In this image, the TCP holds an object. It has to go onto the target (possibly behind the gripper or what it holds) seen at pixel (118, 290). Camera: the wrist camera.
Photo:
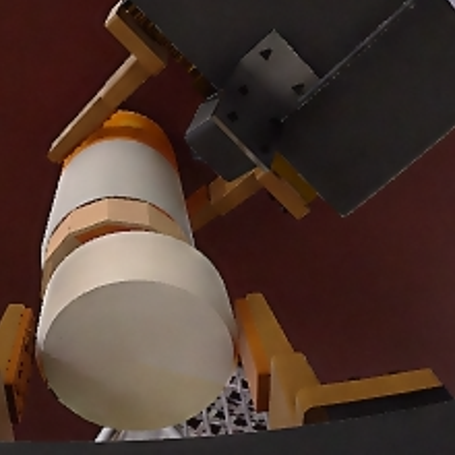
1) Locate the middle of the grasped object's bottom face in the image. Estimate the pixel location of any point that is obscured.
(136, 313)

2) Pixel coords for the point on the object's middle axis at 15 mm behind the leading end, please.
(137, 343)

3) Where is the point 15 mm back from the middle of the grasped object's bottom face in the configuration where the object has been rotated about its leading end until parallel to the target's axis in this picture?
(137, 343)

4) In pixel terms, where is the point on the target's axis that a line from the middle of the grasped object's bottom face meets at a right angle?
(117, 323)

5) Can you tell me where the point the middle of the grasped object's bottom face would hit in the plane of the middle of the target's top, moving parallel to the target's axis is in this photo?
(135, 280)

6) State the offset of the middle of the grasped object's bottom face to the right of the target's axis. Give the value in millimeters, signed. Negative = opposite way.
5.2

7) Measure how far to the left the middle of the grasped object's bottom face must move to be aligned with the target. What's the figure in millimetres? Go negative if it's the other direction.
5.2

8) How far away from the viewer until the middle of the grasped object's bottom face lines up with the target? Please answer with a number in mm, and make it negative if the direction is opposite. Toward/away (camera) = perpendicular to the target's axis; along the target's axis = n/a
3.5

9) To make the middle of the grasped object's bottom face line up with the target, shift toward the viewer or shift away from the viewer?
Away

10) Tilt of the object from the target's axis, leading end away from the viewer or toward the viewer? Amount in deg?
1° toward

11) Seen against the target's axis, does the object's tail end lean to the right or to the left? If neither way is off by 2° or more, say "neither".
neither

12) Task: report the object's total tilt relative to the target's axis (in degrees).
1
